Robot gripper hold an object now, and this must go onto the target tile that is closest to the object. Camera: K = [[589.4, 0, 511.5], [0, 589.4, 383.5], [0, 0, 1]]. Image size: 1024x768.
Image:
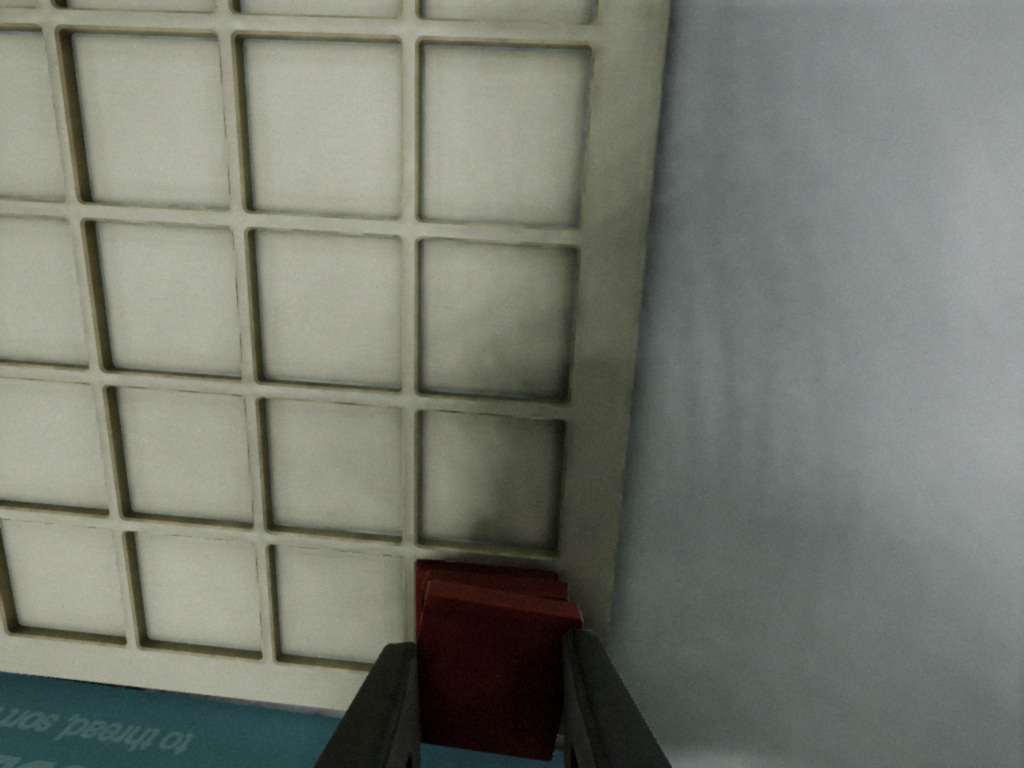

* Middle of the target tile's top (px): (491, 655)
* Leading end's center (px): (490, 660)
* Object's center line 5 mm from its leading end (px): (490, 679)
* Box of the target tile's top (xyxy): [419, 584, 569, 723]
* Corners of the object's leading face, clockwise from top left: (429, 578), (579, 602), (548, 738), (402, 717)
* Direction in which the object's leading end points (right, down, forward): [-0.04, -0.14, 0.99]
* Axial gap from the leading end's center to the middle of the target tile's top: 4.0 mm
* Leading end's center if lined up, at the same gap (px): (488, 671)
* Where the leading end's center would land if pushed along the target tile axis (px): (493, 644)

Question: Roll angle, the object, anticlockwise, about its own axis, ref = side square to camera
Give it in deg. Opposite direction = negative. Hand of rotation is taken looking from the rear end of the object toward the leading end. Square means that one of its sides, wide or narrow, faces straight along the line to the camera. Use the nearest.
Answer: -11.5

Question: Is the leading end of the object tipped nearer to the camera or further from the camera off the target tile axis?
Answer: Further

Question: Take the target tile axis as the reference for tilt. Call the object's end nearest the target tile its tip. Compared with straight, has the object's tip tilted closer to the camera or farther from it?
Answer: Farther from the camera.

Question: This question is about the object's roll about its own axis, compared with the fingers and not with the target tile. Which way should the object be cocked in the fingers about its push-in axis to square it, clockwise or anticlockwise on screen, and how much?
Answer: anticlockwise, 12.1°

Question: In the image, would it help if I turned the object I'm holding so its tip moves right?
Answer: Yes

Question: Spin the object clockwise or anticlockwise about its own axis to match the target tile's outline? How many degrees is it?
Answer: Anticlockwise, 8.2°

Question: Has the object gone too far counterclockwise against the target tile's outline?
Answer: No

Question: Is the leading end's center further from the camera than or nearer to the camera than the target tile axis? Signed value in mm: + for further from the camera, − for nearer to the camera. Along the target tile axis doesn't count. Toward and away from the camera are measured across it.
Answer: -2.3
